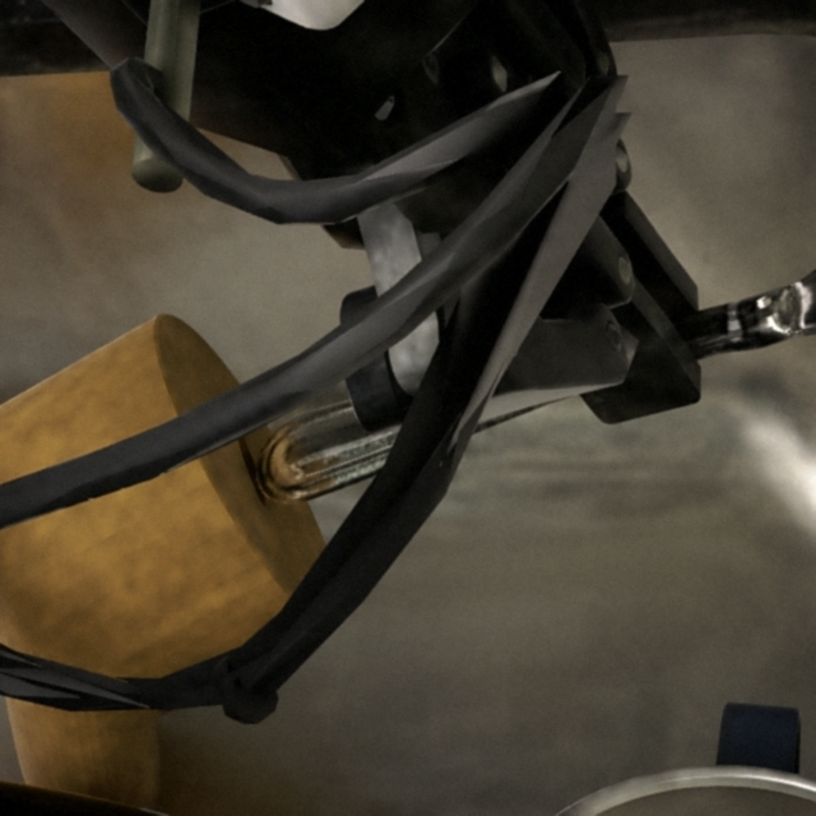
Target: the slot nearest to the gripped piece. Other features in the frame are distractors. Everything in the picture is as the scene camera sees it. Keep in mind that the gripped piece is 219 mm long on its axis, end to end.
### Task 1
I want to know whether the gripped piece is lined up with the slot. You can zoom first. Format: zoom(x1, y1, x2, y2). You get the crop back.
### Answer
zoom(160, 340, 370, 550)
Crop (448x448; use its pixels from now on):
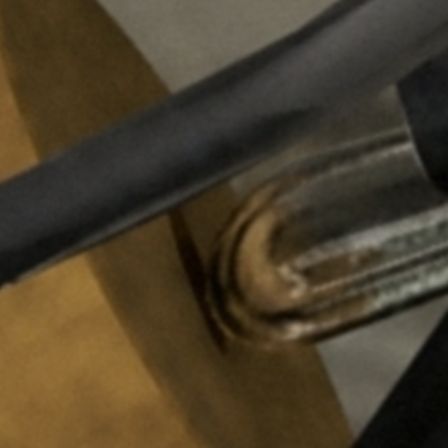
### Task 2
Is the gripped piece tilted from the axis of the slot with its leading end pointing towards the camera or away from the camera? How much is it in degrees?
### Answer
17° away
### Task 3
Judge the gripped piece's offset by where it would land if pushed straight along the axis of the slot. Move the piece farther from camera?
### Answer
Yes
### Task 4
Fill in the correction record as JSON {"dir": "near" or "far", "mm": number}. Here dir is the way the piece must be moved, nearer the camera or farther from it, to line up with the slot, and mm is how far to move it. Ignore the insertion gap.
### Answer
{"dir": "far", "mm": 3}
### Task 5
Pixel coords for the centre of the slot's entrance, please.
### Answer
(194, 269)
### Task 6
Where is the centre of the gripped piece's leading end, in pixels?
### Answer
(211, 276)
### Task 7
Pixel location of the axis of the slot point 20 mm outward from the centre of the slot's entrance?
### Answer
(368, 171)
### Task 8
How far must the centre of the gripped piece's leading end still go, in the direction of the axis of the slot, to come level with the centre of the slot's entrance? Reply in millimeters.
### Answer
2 mm
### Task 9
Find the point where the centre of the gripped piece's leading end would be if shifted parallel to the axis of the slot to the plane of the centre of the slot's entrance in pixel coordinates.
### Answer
(195, 285)
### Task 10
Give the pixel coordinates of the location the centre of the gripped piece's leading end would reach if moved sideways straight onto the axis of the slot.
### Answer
(209, 260)
